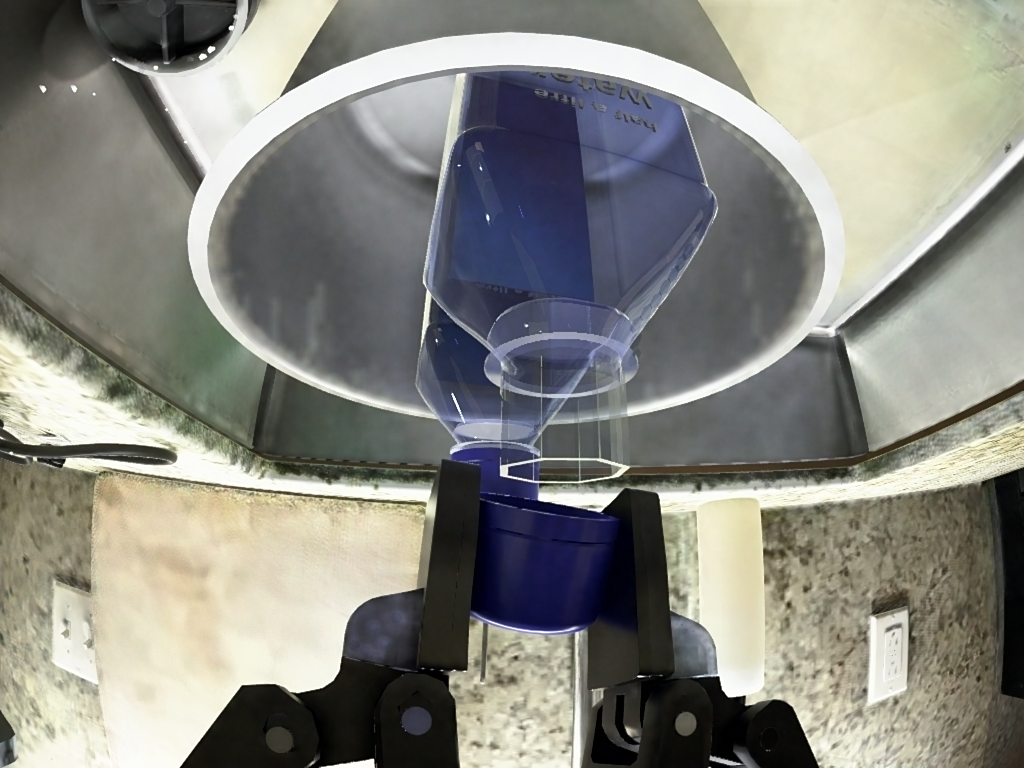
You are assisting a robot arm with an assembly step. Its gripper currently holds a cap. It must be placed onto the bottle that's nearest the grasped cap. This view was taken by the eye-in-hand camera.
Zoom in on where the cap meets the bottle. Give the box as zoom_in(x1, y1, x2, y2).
zoom_in(430, 380, 710, 660)
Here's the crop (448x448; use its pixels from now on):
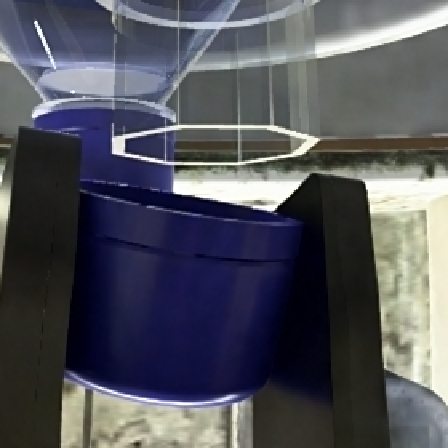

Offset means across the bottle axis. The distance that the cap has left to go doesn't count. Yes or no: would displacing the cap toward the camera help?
Yes

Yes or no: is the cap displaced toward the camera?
No

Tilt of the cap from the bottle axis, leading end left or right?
Right

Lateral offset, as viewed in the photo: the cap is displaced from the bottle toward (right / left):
Left

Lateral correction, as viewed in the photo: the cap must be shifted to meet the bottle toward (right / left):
Right

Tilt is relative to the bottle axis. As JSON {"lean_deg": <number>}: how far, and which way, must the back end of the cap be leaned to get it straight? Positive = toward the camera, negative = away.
{"lean_deg": 11}
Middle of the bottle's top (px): [212, 147]
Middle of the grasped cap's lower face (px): [178, 201]
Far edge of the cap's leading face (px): [184, 194]
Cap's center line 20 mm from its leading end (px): [149, 353]
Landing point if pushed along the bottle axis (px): [178, 152]
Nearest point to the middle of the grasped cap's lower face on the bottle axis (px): [213, 197]
